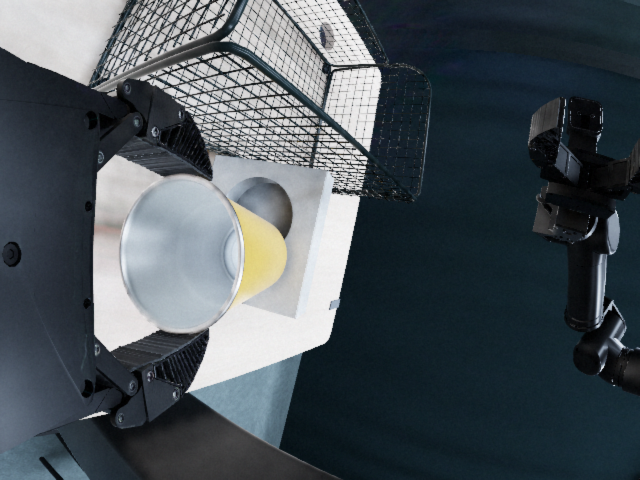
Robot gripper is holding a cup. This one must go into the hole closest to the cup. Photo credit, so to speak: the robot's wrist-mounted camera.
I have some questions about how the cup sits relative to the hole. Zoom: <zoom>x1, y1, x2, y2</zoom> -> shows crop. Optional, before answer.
<zoom>100, 100, 380, 380</zoom>
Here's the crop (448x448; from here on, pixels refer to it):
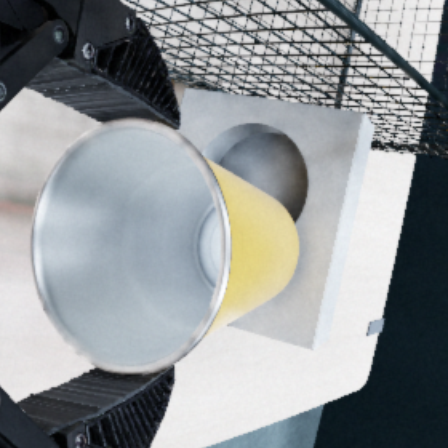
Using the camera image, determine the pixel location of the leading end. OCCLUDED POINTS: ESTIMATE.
[245, 247]
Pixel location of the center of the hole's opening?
[247, 185]
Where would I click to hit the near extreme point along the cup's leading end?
[298, 256]
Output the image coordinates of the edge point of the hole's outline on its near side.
[307, 193]
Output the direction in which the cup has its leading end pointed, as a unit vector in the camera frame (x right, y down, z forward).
[0.20, 0.05, 0.98]
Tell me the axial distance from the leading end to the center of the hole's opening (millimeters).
2.7
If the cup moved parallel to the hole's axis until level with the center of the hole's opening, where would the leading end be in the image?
[247, 247]
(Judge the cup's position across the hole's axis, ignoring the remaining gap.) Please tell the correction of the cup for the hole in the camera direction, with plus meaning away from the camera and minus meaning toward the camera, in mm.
+5.8 mm
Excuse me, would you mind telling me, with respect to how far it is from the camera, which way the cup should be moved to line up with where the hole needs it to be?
Farther from the camera
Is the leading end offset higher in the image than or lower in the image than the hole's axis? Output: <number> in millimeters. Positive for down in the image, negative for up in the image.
32.7
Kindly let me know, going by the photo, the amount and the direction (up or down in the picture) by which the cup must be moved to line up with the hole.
Up, 32.7 mm
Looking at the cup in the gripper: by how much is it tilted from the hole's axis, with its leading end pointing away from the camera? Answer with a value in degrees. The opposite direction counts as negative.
0
